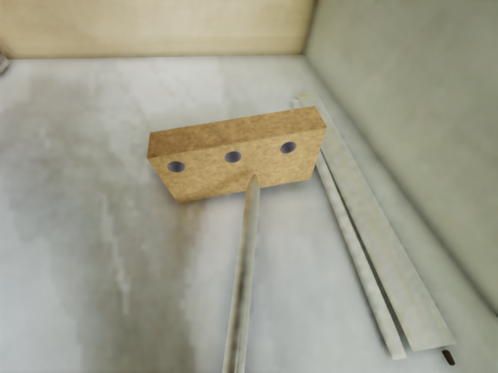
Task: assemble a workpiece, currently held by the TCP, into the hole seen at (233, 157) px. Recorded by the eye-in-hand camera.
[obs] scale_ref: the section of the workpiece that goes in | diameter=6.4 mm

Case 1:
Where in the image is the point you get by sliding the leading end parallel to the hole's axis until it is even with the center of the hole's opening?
(252, 165)

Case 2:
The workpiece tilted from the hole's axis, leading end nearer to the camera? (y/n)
no

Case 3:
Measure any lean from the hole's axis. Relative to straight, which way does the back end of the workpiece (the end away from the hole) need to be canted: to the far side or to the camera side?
Far side

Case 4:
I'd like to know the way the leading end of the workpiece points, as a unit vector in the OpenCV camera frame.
[0.10, -0.81, 0.58]

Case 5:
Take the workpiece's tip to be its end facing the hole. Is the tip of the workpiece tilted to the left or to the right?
The tip is tilted to the right.

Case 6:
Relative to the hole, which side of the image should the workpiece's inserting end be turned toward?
Left

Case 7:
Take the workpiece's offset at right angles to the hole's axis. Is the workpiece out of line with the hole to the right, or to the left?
right

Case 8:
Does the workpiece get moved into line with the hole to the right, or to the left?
left

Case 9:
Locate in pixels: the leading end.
(254, 175)

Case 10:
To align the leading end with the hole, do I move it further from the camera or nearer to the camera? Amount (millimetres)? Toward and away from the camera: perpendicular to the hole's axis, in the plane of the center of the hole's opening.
9.0 mm nearer

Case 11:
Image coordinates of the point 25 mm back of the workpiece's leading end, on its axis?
(250, 220)
